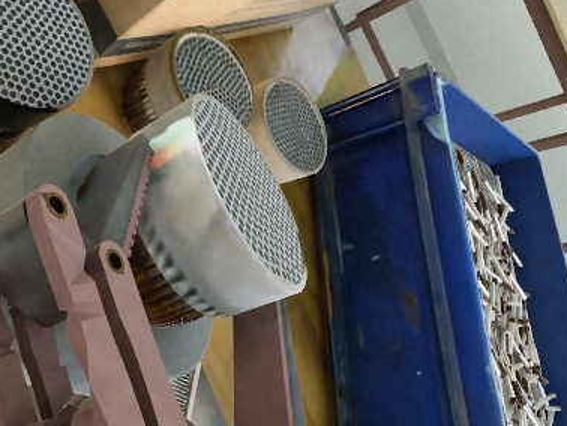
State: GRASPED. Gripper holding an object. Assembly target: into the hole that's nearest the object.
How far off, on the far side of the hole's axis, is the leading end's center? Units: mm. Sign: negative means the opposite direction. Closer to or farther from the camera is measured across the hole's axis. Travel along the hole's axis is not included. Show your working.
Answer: Leading end at [135, 243], hole at [133, 233]
Gap along the axis ≈ 2.5 mm
Pushed straight in, it lands at [131, 245]
Its miss has a component of 7.9 px nearer to the camera
Scale that way ≈ 1.13 px/mm
Offset = 7.9 / 1.13 = 7.0 mm
Answer: -7.0
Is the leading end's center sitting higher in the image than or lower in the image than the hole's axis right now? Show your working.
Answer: Leading end at [135, 243], hole at [133, 233]
Gap along the axis ≈ 2.5 mm
Pushed straight in, it lands at [131, 245]
Its miss has a component of 10.0 px toward the bottom of the picture
Scale that way ≈ 2.26 px/mm
Offset = 10.0 / 2.26 = 4.4 mm
Answer: Lower
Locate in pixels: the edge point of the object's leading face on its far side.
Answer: [168, 225]
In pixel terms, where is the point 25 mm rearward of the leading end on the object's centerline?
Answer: [183, 220]
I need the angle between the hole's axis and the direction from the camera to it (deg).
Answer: 60
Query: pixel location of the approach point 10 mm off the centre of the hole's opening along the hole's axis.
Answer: [151, 223]
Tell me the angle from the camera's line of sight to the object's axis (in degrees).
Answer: 60
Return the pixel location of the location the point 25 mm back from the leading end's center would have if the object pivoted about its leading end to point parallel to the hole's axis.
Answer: [182, 218]
